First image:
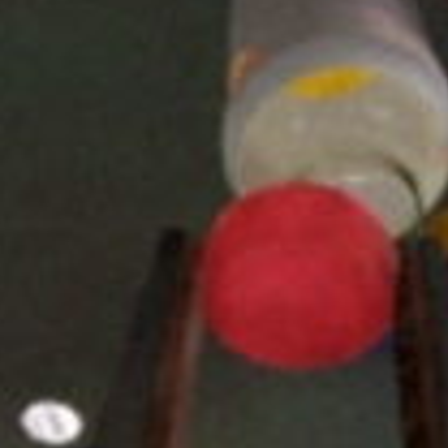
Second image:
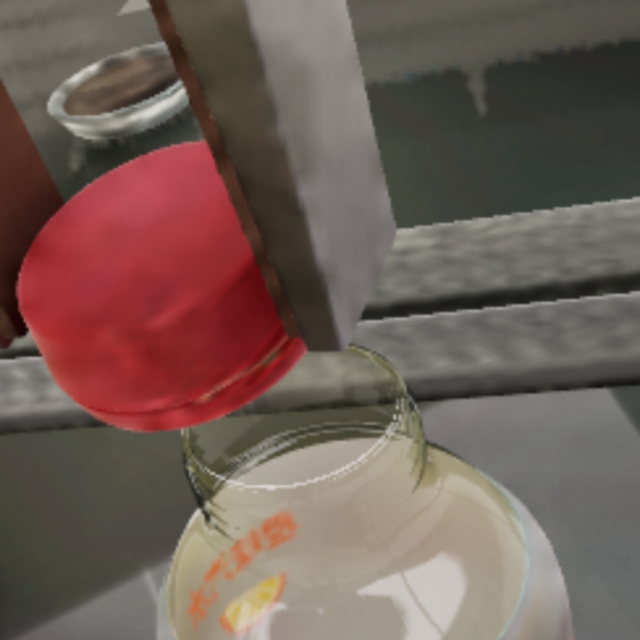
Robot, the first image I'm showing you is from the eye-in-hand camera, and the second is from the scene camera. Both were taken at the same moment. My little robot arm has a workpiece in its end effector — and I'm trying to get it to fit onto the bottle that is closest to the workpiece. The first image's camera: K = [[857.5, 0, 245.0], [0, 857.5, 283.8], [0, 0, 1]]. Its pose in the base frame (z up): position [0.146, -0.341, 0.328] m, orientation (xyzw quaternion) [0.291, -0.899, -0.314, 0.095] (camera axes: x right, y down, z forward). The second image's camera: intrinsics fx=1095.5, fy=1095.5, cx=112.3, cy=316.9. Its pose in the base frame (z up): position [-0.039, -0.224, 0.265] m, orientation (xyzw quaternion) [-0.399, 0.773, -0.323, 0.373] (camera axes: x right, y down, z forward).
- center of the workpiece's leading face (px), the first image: [299, 247]
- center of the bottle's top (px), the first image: [353, 234]
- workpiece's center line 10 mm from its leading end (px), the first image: [298, 283]
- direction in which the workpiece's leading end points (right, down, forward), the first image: [0.06, -0.73, 0.68]
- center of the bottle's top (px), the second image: [290, 411]
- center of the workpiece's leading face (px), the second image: [198, 328]
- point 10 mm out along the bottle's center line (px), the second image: [272, 351]
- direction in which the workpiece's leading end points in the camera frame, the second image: [0.43, 0.69, 0.58]
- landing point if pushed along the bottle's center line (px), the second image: [219, 386]
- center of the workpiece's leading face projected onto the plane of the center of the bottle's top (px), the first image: [298, 219]

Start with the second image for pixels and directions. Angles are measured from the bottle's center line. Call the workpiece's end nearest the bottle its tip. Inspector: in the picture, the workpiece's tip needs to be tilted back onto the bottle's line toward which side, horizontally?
Left

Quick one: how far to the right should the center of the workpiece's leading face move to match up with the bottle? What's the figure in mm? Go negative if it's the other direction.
+8.0

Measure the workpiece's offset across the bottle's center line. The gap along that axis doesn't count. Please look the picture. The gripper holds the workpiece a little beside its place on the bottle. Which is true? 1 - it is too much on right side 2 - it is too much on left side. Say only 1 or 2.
2

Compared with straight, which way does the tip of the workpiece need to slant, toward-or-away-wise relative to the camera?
Toward the camera

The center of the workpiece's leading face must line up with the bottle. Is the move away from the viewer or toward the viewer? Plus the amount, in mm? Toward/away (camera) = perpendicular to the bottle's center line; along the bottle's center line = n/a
toward, 9.9 mm

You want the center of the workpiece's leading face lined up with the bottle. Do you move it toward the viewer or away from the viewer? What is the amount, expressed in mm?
toward, 9.9 mm
